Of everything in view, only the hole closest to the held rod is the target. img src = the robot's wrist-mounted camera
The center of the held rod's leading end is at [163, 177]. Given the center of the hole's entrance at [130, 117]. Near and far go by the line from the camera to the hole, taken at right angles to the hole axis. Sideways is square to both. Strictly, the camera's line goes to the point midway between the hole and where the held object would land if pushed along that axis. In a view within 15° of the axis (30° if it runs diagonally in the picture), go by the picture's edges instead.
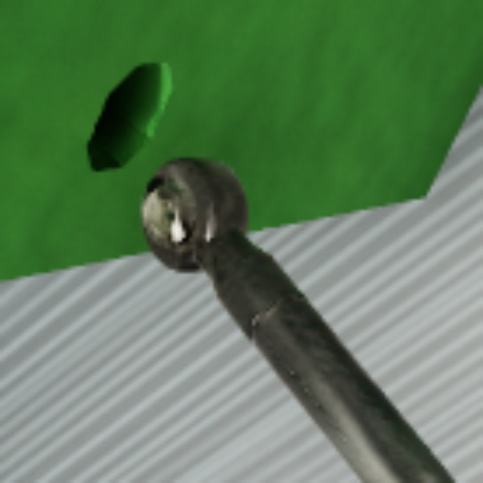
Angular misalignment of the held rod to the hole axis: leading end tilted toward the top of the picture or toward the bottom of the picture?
Up
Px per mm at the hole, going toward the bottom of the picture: 12.0
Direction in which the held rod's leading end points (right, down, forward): [-0.62, -0.67, 0.41]
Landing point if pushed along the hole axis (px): [114, 135]
